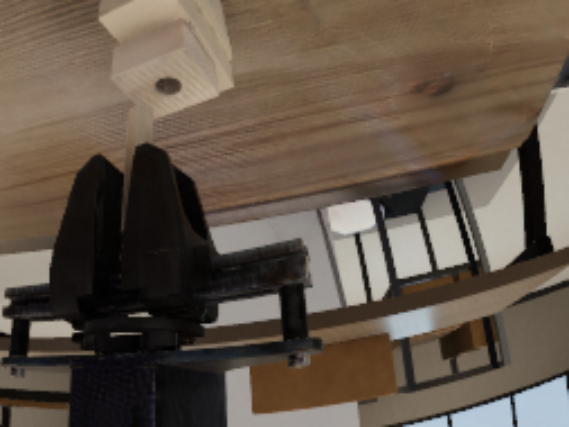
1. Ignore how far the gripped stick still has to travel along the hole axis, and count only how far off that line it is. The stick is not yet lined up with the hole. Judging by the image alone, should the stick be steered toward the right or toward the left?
Toward the right

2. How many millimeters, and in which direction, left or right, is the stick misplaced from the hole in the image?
10.3 mm, left

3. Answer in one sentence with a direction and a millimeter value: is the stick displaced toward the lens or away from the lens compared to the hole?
It is displaced 6.9 mm away from the lens.
